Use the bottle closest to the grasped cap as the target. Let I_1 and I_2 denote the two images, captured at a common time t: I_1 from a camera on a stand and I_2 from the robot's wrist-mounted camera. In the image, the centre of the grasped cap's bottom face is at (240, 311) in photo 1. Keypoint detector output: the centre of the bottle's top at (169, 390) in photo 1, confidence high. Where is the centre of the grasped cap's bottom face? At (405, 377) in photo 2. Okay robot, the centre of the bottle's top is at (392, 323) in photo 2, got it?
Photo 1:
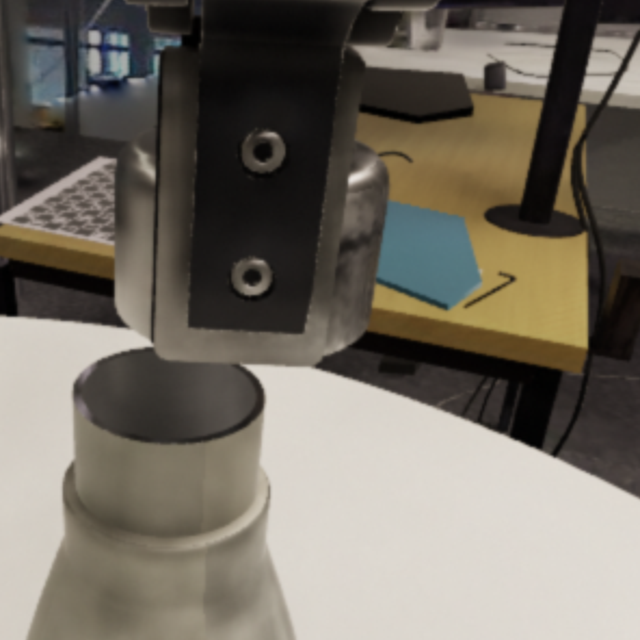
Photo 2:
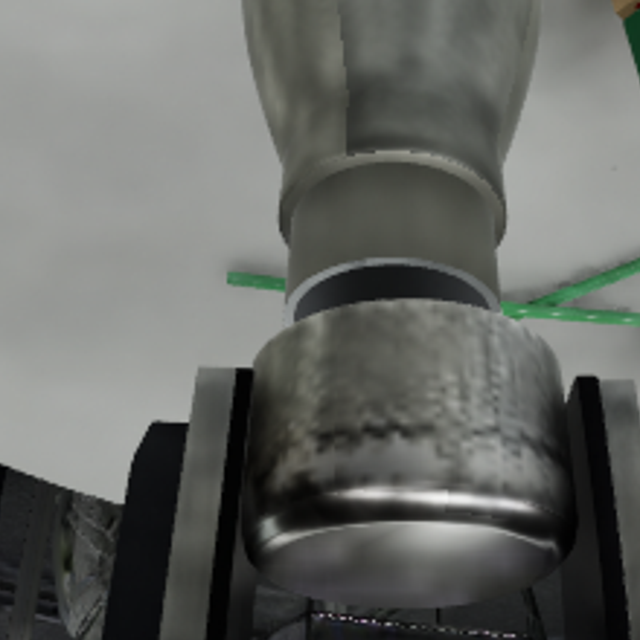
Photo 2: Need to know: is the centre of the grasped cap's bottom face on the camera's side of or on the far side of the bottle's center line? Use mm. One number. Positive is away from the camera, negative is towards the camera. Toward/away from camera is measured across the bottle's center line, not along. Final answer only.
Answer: -10.8
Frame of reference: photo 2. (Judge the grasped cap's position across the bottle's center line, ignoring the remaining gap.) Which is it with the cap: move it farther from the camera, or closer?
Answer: Move it farther from the camera, 10.8 mm.
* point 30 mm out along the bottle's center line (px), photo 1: (174, 217)
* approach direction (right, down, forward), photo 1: [-0.03, 0.89, 0.46]
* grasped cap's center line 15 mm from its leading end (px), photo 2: (406, 483)
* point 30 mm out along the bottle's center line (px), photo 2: (393, 512)
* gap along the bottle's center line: 15.5 mm
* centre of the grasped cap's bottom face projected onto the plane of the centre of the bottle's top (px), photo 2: (404, 280)
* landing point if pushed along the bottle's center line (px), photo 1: (234, 397)
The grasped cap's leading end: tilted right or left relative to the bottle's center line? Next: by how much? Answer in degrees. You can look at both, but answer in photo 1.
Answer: 0°
